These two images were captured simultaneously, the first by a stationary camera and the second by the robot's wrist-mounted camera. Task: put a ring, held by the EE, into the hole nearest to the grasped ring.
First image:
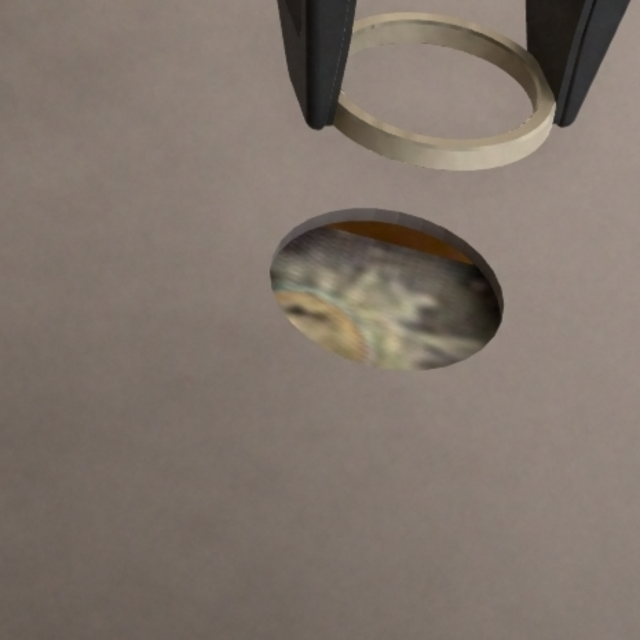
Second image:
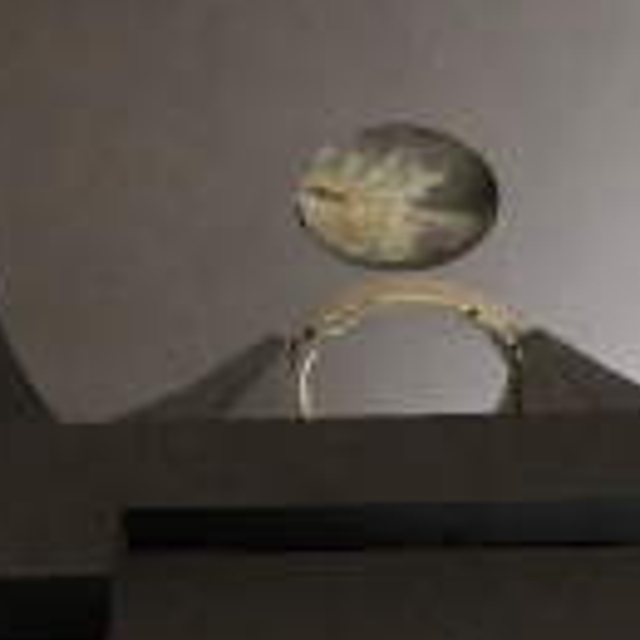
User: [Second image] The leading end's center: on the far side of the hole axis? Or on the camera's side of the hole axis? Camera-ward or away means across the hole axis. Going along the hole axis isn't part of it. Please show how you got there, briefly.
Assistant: The second image: leading end at [406, 370], hole at [397, 201]
The first image: leading end at [432, 101], hole at [387, 288]
Let g be the gap along the axis, d the offset away from the second image's camera, and s the offset to the right in the second image
s ≈ 0.8 mm
In the second image it looks 19.8 mm out along the axis: 0.74 g + 0.68 d = 19.8
In the first image it looks 24.0 mm out along the axis: 0.75 g - 0.61 d + 0.25 s = 24.0
Solving: g = 29.4 mm, d = -2.9 mm
=> Camera's side
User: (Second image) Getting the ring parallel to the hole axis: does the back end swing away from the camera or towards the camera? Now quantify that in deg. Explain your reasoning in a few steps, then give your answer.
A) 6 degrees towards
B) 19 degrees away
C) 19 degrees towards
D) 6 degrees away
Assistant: If it were straight, the ring would be seen about 54° from end-on
It's seen about 48° from end-on
Its back end leans 54 - 48 = 6° towards the camera, so its leading end points away from the camera
=> D
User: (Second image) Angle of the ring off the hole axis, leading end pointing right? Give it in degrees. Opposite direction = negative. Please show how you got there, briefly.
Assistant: Leading end at [406, 370]
10 mm back along its center line: [408, 441]
If it were straight, that would be at [408, 447]
The difference has a component of 0.2 px right
At about 8.48 px/mm, that's 0.2 / 8.48 = 0.0 mm
Its back end leans asin(0.0 / 10) = 0° that way
=> 0
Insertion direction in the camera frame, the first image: [-0.16, 0.73, 0.67]
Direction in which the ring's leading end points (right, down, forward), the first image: [-0.14, 0.80, 0.59]
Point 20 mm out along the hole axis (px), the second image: [399, 319]
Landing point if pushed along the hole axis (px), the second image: [402, 188]
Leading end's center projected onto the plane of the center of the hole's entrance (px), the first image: [388, 273]
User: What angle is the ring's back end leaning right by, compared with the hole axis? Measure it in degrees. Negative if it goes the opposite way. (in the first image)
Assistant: -2
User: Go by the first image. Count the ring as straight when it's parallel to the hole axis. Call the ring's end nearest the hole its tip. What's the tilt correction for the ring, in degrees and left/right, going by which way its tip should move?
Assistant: 2° left
